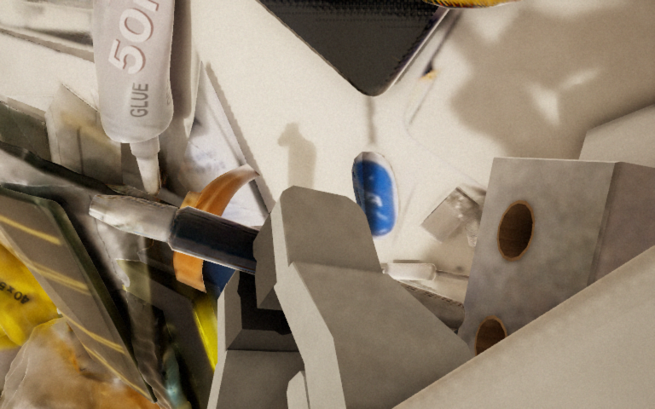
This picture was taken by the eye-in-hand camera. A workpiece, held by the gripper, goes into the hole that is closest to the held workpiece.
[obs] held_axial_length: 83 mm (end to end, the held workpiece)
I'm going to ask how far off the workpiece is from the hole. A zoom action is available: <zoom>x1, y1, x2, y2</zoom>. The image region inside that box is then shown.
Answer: <zoom>380, 229, 560, 409</zoom>
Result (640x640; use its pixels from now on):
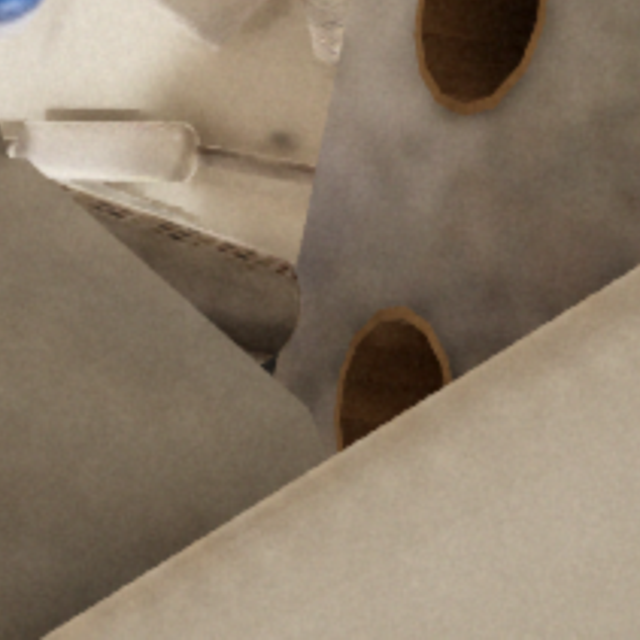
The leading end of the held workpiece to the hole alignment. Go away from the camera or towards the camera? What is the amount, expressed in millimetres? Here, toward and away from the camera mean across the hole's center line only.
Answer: 4.1 mm towards
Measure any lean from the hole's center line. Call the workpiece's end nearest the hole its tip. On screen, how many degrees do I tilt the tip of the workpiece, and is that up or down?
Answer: 8°, up
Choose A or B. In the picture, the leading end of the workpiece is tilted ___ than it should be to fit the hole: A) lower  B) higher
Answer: A
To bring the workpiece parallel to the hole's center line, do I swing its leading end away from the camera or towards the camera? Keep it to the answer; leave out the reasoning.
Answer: towards
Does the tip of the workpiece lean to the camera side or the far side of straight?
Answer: It leans to the far side, by 11°.
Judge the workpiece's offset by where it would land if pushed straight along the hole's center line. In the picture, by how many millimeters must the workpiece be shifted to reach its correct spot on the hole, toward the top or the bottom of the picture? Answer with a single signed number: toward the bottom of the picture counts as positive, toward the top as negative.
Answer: +5.6 mm
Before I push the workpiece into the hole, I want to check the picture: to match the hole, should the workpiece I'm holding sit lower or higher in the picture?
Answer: lower
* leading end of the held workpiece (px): [274, 313]
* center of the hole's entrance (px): [390, 413]
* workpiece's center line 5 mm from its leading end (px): [213, 294]
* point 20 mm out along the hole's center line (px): [98, 382]
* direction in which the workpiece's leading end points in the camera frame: [0.90, 0.33, 0.30]
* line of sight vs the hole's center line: 60°
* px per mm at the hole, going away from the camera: 8.4
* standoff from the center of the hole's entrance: 6.2 mm
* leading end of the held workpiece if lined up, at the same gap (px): [301, 404]
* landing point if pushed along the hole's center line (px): [359, 323]
